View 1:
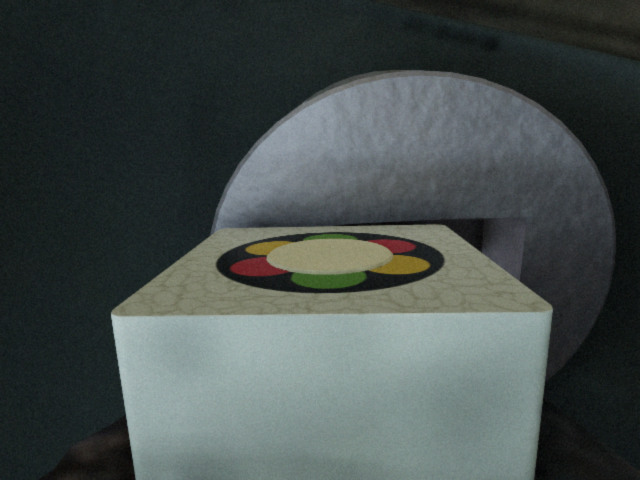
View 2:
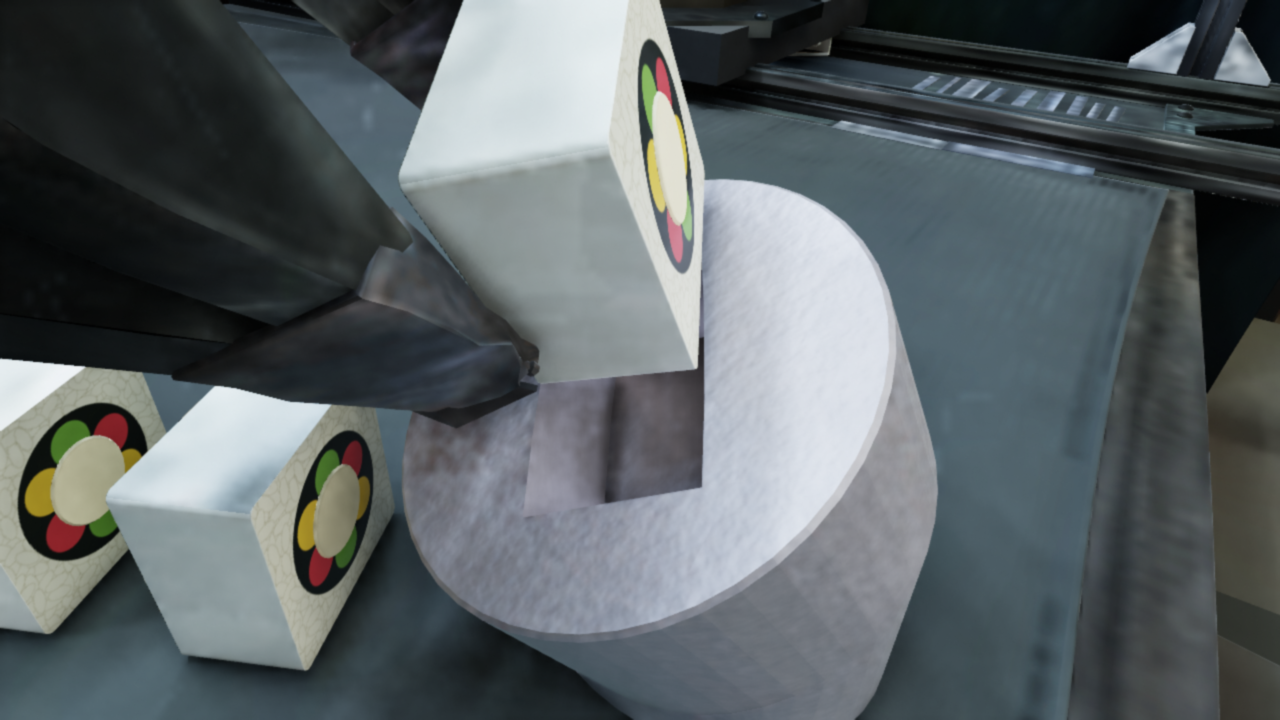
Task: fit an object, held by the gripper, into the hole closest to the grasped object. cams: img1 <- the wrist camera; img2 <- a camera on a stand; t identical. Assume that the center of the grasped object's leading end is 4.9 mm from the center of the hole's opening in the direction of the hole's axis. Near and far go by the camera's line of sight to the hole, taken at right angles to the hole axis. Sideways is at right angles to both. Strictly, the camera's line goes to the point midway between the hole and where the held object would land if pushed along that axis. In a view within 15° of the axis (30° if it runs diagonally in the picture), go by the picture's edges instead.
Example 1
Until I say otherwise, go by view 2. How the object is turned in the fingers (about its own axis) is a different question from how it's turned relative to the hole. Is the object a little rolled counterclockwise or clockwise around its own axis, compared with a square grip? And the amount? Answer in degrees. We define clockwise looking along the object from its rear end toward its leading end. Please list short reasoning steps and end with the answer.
Across its leading end, its midline runs from (560, 280) to (701, 261)
Square in the fingers, that would run from (560, 280) to (701, 260)
So it's rolled about 1° clockwise
So: 1° clockwise
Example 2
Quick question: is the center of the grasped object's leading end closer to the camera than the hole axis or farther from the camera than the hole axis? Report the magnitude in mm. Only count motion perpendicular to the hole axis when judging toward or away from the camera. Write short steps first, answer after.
View 2: leading end at (629, 270), hole at (618, 367)
View 1: leading end at (332, 285), hole at (404, 285)
Let g be the gap along the axis, d the offset away from view 2's camera, and s the offset to the right in view 2
s ≈ 9.4 mm
In view 2 it looks 10.1 mm out along the axis: 0.71 g + 0.71 d - 0.05 s = 10.1
In view 1 it looks -12.2 mm across the axis (right is positive): -0.96 d - 0.29 s = -12.2
Solving: g = 5.0 mm, d = 9.9 mm
So: 9.9 mm farther
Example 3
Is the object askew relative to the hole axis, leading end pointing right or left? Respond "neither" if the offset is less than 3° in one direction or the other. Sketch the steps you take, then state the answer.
Leading end at (629, 270)
30 mm back along its center line: (554, 98)
If it were straight, that would be at (518, 104)
The difference has a component of 30.7 px right
At about 8.7 px/mm, that's 30.7 / 8.7 = 3.5 mm
Its rear end leans asin(3.5 / 30) = 7° that way, so its leading end points left
So: left
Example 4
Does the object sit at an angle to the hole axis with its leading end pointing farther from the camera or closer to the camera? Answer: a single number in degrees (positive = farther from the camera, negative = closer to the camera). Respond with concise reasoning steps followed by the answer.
Leading end at (629, 270)
30 mm back along its center line: (554, 98)
If it were straight, that would be at (518, 104)
The difference has a component of 13.1 px closer to the camera
At about 4.03 px/mm, that's 13.1 / 4.03 = 3.3 mm
Its rear end leans asin(3.3 / 30) = 6° that way, so its leading end points farther from the camera
So: +6
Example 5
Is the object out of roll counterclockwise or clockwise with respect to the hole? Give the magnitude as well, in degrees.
2° clockwise
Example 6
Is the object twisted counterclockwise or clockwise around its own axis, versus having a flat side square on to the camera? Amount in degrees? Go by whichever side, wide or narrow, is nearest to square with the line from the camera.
22° clockwise
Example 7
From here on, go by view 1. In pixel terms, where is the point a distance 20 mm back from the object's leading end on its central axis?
(331, 337)
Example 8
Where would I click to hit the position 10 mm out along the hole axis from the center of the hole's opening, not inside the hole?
(412, 314)
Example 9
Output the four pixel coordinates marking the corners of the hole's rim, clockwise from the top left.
(287, 227), (527, 215), (512, 339), (300, 345)
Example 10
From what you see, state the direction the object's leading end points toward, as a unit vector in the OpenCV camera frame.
[0.03, -0.23, 0.97]
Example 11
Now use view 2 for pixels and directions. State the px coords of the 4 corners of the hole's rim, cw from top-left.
(556, 282), (703, 238), (705, 486), (519, 517)
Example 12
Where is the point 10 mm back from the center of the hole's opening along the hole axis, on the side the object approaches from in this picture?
(585, 325)
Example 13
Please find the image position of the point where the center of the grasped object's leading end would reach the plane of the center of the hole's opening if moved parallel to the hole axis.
(643, 291)
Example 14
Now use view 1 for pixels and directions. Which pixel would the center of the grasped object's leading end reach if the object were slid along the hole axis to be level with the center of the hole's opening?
(332, 273)
